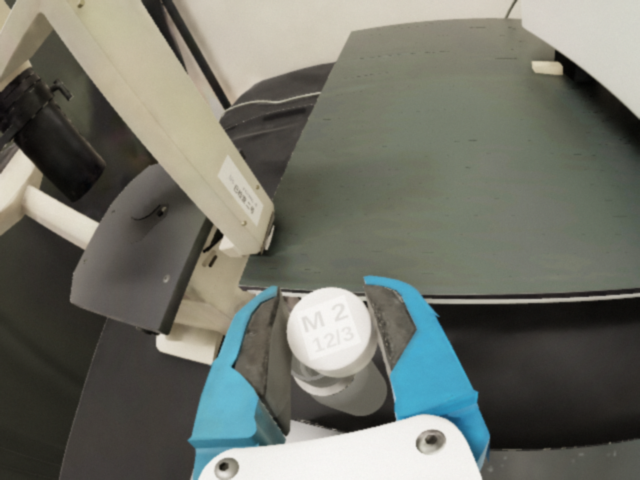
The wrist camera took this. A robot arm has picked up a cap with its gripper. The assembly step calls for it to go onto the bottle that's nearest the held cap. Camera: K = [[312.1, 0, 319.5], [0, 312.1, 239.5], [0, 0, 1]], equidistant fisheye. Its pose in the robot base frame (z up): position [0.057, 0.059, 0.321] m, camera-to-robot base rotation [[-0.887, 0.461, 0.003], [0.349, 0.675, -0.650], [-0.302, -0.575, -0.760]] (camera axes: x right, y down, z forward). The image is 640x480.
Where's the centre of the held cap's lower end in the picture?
[338, 339]
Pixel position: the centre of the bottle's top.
[310, 350]
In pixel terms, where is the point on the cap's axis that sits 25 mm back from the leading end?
[328, 328]
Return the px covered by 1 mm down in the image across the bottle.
1.7
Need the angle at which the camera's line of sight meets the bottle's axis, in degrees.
25°
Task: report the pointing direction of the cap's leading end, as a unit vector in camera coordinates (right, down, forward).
[0.24, 0.48, 0.84]
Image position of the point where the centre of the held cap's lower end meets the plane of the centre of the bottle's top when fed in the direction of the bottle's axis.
[342, 343]
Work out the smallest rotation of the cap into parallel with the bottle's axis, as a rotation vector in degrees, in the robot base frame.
[8, 1, 0]
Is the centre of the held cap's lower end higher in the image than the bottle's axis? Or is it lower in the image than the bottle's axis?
Higher
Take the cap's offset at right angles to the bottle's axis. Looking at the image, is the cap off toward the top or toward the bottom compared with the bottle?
It's off toward the top of the image.
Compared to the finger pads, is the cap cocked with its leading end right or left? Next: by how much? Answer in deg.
Right, 1°
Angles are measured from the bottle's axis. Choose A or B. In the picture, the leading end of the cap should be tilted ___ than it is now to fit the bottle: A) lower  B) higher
A
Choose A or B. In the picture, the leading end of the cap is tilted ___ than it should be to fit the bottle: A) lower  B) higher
B
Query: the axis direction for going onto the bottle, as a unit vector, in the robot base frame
[0.00, 0.00, -1.00]
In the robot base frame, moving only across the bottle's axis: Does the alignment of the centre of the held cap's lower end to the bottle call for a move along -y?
Yes
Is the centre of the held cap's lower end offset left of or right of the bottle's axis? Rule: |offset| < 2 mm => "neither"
Right
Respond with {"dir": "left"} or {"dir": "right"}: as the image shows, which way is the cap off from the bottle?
{"dir": "right"}
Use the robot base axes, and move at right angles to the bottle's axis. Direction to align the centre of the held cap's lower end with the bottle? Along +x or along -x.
+x
